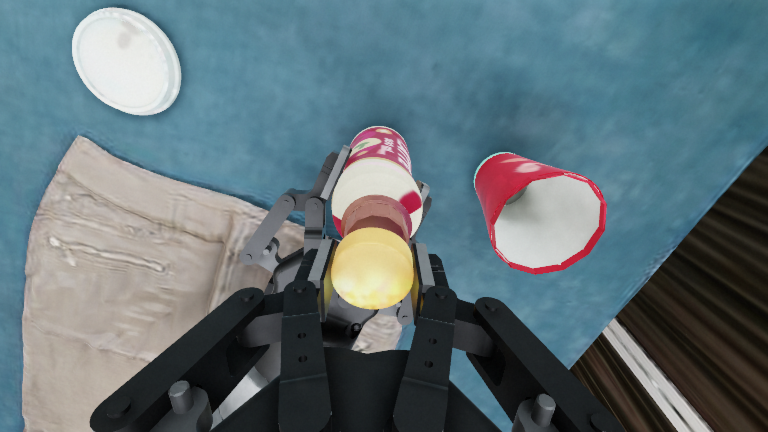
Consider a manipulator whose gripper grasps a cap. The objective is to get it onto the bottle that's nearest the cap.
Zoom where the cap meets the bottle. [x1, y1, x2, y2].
[310, 180, 470, 340]
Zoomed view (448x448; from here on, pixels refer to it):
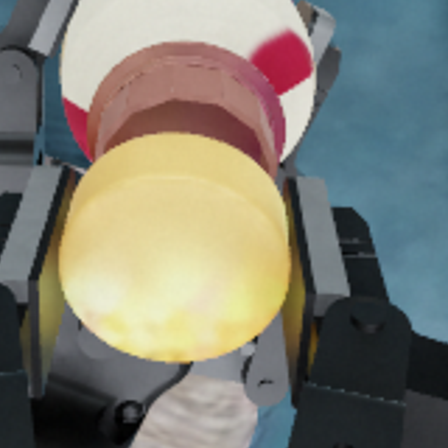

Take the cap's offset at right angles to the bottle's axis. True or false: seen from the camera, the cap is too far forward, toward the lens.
False

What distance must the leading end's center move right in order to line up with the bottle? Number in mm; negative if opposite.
0.3

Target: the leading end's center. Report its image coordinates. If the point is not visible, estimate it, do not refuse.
[180, 219]

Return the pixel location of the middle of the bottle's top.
[184, 177]

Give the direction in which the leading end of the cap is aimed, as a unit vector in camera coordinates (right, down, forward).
[0.01, -0.47, 0.88]

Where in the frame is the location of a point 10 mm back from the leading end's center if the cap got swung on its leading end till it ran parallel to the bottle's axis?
[178, 251]

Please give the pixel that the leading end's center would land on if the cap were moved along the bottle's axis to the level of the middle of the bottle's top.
[180, 213]
